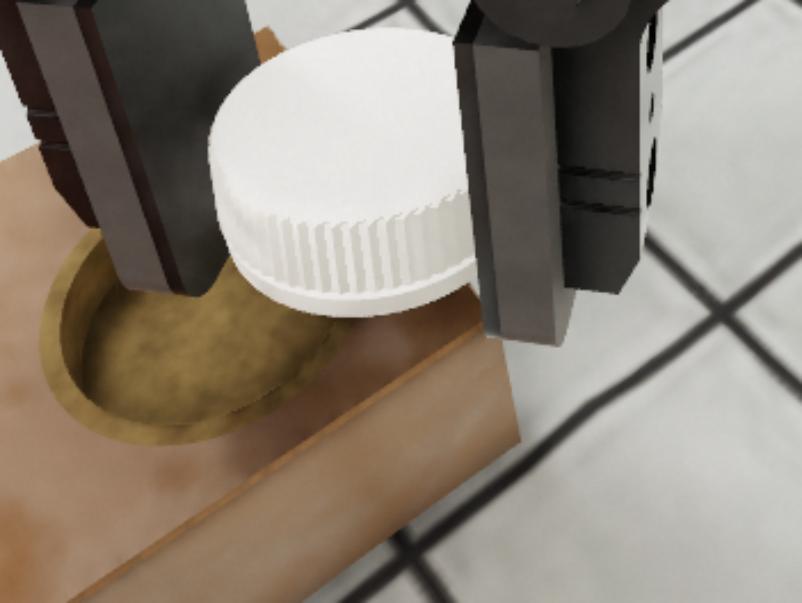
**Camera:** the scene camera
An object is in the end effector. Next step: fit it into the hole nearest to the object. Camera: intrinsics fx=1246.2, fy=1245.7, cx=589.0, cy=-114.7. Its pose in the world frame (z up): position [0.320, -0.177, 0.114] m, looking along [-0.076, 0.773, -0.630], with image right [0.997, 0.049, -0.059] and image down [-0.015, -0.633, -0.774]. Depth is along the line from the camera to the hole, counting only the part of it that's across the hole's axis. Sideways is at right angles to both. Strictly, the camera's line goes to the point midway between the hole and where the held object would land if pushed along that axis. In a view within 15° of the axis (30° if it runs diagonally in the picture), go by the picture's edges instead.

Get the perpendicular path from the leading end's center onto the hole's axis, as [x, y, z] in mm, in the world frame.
[-21.3, 0.0, 0.0]
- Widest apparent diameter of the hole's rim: 309 px
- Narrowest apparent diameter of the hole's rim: 226 px
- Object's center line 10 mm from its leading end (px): (367, 126)
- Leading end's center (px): (377, 206)
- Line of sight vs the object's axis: 49 deg
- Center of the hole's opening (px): (206, 288)
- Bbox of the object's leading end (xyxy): [226, 114, 524, 319]
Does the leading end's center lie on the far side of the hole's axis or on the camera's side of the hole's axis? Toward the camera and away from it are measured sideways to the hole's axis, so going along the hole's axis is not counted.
Camera's side
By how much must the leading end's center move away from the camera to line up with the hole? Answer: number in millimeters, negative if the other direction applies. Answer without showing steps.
10.4
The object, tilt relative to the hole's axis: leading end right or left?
Left
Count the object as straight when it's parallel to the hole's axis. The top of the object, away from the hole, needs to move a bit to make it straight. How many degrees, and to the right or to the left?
7° to the left
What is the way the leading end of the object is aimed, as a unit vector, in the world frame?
[-0.03, -0.20, -0.98]
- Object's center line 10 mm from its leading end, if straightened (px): (359, 141)
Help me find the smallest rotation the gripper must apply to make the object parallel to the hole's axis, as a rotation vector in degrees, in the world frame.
[12, -2, 0]
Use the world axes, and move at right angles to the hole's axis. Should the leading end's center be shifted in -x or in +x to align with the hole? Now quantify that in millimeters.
-x, 21.3 mm
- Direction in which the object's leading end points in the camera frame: [0.02, 0.89, 0.46]
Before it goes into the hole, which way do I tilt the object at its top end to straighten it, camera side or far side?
Camera side
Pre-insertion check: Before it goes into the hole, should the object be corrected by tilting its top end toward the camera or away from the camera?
Its top end should be tilted 9° toward the camera.
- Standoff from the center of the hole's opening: 14.8 mm
